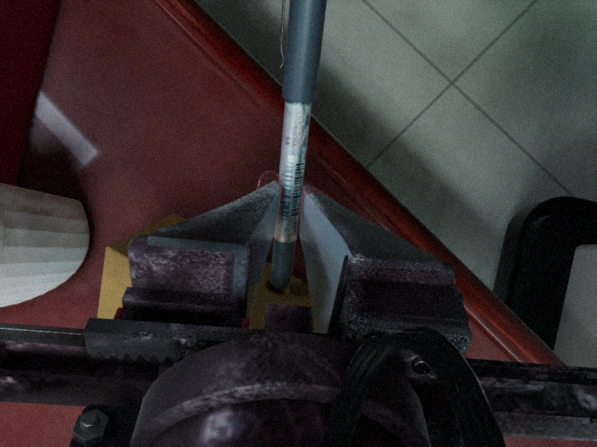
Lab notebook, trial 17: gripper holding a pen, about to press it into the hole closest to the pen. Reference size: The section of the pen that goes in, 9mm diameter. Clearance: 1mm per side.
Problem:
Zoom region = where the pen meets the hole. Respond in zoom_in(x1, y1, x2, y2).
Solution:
zoom_in(230, 220, 340, 330)
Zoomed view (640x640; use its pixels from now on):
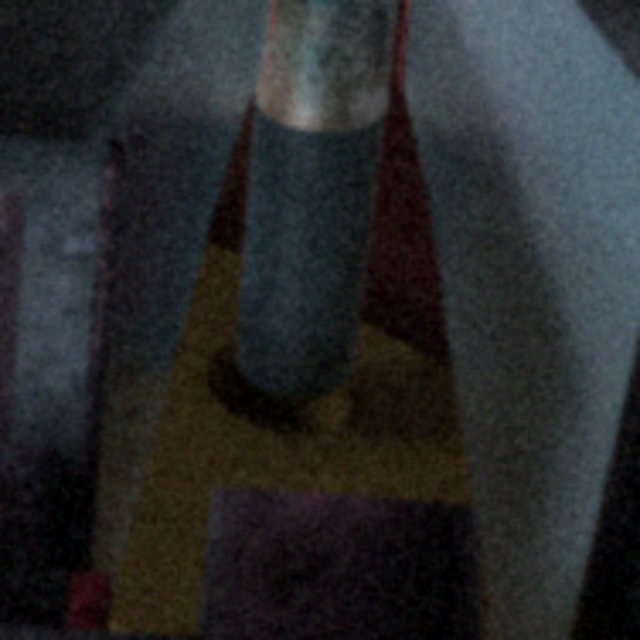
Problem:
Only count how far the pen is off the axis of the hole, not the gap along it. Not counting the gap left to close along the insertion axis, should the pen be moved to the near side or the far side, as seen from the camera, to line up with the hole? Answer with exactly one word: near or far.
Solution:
far
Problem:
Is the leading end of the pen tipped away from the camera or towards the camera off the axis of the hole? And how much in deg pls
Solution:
0 degrees
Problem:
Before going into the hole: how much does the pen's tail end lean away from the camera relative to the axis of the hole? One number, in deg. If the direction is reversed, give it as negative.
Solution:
0
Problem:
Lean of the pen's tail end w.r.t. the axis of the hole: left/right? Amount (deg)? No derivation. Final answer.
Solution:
left, 11 degrees
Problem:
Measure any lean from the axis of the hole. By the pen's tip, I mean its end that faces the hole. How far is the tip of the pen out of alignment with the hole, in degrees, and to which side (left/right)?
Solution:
11 degrees, right
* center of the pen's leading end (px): [294, 370]
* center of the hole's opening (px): [277, 386]
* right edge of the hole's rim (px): [348, 409]
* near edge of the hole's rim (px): [263, 428]
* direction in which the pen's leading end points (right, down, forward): [-0.10, 0.89, 0.45]
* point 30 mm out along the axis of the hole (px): [390, 47]
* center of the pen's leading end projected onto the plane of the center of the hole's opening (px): [277, 419]
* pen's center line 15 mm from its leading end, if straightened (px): [350, 201]
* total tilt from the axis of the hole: 11 degrees
